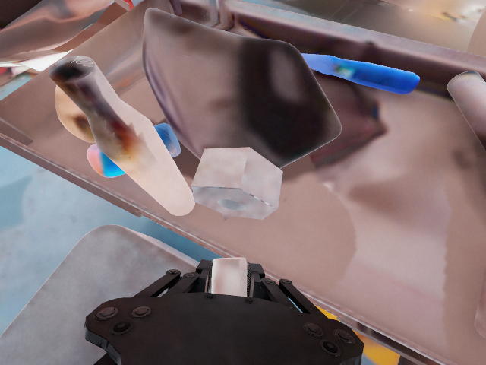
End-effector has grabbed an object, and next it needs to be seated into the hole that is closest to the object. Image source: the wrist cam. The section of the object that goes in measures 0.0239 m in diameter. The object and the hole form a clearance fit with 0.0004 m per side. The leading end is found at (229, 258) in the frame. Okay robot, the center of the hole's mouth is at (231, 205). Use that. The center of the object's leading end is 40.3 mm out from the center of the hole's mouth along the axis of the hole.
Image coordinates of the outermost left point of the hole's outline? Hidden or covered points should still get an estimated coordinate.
(217, 201)
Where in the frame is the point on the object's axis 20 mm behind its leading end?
(229, 290)
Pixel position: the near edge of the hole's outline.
(232, 200)
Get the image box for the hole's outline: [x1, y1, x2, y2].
[217, 199, 246, 210]
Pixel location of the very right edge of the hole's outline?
(246, 208)
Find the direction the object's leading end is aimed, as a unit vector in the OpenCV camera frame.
[-0.03, -0.94, 0.33]
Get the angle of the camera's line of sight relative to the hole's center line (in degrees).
72.8°
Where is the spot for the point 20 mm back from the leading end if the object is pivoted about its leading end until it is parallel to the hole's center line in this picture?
(221, 290)
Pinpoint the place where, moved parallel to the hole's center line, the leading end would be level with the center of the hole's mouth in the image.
(241, 205)
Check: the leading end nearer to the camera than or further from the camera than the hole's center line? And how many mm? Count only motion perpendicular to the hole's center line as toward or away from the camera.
Hard to tell from this view: probably between 9.0 mm nearer and 3.0 mm further. I'd look again from closer, or from another side.
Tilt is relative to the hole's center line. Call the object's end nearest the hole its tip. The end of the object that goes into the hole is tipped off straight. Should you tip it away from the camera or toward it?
away
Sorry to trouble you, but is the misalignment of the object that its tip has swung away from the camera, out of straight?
No
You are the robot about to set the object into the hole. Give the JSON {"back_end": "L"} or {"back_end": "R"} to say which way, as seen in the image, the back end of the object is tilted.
{"back_end": "R"}
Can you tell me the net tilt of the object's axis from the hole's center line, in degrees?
15.0°
